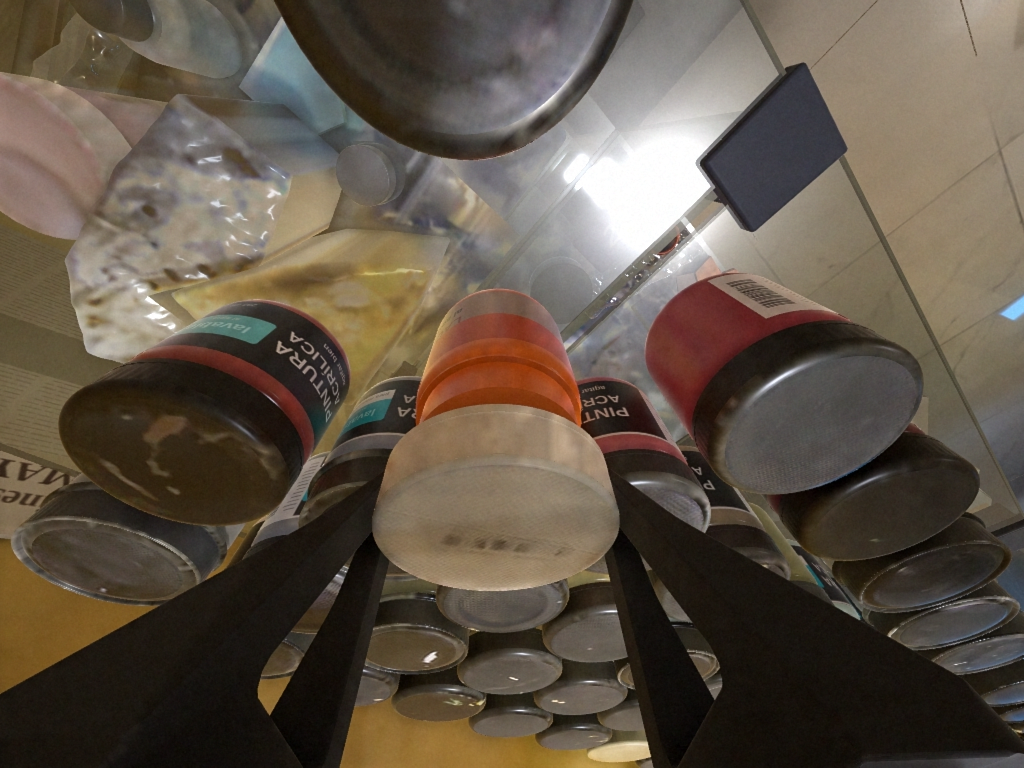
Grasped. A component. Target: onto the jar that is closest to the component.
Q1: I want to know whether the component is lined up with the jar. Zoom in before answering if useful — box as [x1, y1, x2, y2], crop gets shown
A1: [310, 280, 660, 630]
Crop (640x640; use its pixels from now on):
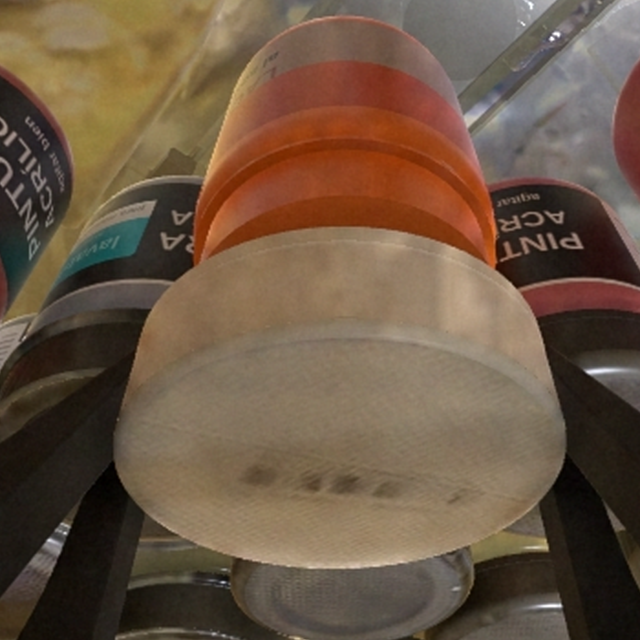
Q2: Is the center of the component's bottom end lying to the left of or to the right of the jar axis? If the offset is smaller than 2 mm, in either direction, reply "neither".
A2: neither
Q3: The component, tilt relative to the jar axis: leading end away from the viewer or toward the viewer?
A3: Toward
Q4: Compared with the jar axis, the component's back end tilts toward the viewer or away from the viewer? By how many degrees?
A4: 5.1 degrees away
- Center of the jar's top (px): [346, 323]
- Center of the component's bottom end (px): [342, 374]
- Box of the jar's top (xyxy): [189, 195, 500, 421]
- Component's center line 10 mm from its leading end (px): [342, 430]
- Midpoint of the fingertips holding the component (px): [343, 372]
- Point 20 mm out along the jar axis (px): [346, 417]
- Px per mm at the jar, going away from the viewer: 4.1
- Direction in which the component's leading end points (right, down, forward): [-0.03, -0.62, 0.78]
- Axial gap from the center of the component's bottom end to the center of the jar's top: 11.7 mm
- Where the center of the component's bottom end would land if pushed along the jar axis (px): [342, 322]
